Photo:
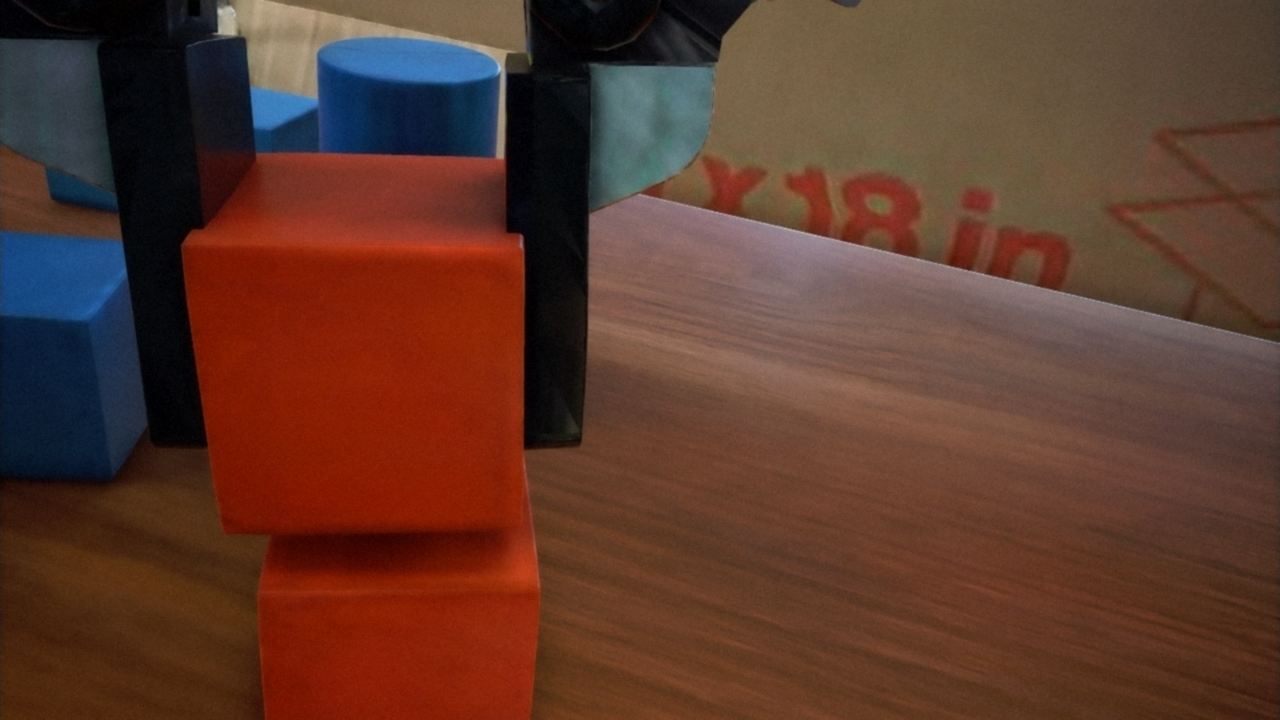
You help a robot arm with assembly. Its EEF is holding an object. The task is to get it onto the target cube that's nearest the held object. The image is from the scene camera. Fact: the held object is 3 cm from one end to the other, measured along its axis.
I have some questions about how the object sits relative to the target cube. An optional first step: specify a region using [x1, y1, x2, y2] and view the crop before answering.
[80, 130, 670, 720]
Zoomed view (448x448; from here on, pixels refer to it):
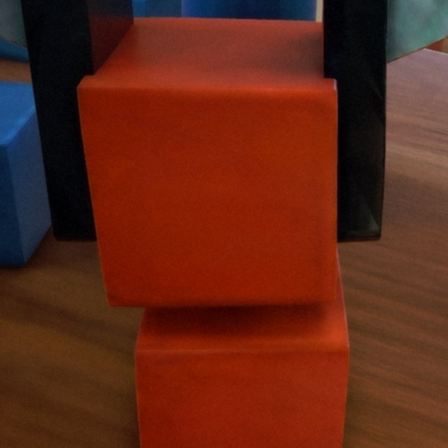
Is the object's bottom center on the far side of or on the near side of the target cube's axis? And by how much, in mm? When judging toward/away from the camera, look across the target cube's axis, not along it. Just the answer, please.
Near side, 1 mm
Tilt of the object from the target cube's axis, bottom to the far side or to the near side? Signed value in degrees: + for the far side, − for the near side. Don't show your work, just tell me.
-3
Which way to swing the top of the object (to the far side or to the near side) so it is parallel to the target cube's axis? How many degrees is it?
Near side, 3°
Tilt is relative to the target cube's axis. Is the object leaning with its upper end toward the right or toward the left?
Its upper end is leaning toward the left.
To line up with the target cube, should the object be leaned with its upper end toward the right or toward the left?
Its upper end should be leaned toward the right.
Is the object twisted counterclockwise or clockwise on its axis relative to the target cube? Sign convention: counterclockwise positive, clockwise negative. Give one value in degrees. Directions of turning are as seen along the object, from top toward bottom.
-3
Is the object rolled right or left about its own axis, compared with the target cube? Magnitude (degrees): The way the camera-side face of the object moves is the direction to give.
Left, 3°
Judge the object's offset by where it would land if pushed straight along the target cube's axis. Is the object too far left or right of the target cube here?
left
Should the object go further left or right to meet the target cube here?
right
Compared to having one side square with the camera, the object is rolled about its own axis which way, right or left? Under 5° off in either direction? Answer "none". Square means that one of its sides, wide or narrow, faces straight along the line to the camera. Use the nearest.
Left
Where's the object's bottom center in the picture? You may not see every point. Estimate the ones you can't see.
(235, 249)
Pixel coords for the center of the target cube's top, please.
(248, 283)
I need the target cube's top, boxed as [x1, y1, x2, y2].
[132, 228, 351, 353]
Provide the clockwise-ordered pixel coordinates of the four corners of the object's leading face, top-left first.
(151, 201), (334, 201), (336, 306), (106, 310)
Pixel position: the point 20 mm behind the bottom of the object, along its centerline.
(227, 122)
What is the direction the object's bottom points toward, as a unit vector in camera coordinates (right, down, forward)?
[-0.06, 0.89, 0.45]
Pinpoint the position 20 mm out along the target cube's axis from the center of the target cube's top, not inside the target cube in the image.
(249, 168)
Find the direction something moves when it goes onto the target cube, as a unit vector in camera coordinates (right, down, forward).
[-0.12, 0.87, 0.48]
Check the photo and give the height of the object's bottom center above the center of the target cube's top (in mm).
7 mm
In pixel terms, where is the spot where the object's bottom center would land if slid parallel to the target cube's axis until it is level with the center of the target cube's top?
(235, 286)
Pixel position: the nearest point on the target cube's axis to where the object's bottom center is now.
(248, 246)
